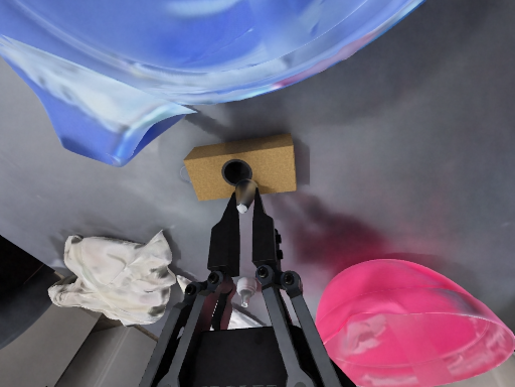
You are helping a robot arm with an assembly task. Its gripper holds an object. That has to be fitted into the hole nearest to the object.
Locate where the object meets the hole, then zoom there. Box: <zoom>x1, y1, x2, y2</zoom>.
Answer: <zoom>190, 150, 300, 260</zoom>
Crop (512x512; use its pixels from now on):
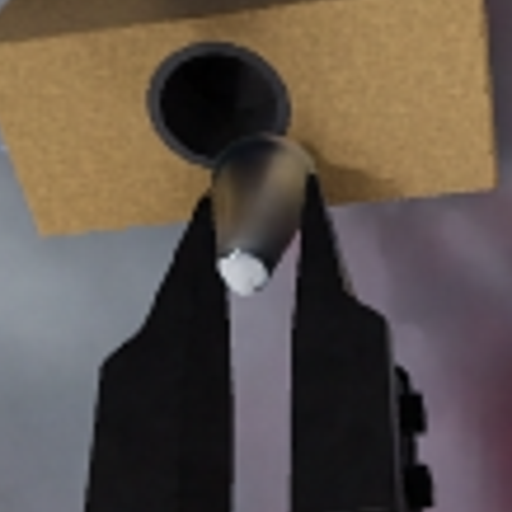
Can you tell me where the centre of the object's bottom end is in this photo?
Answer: (265, 181)
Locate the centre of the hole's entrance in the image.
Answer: (218, 108)
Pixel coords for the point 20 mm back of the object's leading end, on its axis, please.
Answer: (250, 241)
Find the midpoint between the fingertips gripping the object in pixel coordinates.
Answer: (260, 185)
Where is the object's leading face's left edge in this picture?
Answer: (213, 168)
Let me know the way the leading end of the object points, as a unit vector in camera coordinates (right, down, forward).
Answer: [0.07, -0.47, 0.88]
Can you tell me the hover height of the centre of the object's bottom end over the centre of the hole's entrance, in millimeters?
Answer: 2.4
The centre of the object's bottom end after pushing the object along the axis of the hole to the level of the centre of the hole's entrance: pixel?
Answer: (267, 174)
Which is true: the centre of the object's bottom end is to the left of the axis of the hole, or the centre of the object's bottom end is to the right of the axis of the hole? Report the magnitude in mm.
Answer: 10.4 mm right
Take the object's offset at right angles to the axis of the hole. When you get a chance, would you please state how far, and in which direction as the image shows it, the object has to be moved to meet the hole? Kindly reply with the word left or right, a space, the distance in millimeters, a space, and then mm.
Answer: left 10.4 mm
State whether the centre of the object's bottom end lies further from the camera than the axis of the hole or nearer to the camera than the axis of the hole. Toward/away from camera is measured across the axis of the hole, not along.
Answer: Further
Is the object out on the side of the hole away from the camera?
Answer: Yes
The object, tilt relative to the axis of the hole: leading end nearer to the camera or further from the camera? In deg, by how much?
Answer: 5° further
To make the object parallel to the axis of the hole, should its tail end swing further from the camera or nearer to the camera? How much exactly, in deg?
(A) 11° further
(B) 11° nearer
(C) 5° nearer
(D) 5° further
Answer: D
